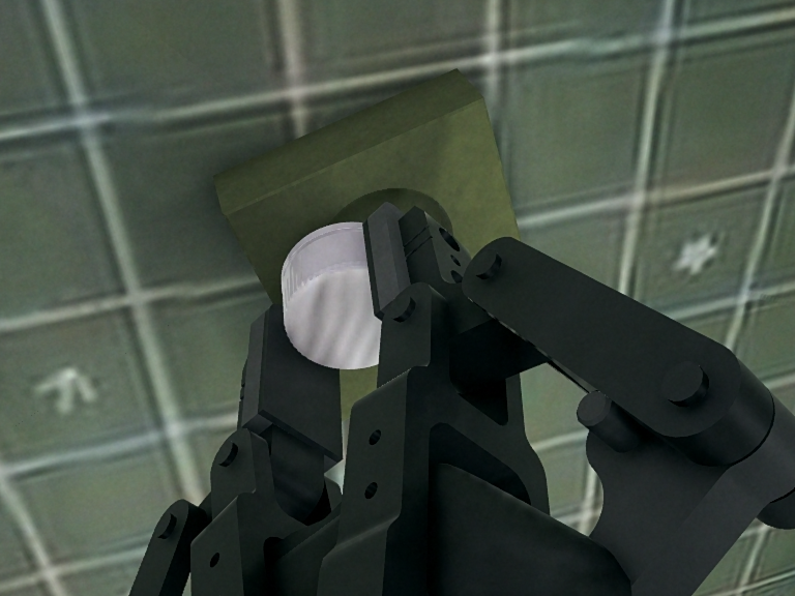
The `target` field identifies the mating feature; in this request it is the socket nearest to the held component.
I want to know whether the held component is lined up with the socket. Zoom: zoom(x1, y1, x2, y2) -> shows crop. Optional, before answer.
zoom(160, 0, 570, 410)
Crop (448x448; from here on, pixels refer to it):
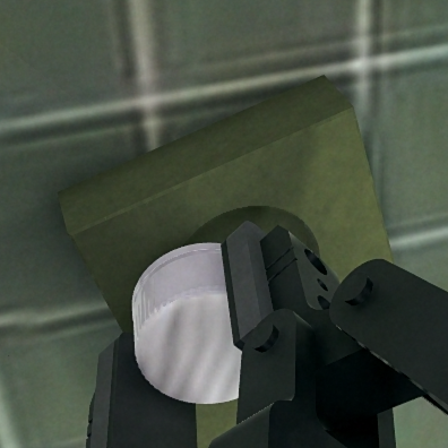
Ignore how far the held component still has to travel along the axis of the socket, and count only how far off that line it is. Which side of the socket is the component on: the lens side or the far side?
the lens side
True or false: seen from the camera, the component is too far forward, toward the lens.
True
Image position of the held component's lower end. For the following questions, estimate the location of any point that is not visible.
[205, 302]
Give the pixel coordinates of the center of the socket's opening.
[246, 274]
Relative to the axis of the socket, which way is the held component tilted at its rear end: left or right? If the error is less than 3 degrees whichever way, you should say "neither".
left
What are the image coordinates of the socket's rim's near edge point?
[219, 214]
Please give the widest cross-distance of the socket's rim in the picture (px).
156
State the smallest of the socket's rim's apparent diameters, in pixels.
124
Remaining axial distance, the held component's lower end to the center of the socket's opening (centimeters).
0.86 cm
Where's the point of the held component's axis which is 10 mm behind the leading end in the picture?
[209, 332]
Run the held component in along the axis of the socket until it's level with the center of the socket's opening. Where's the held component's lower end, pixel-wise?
[195, 281]
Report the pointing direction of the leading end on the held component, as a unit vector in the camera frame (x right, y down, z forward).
[-0.14, -0.63, 0.77]
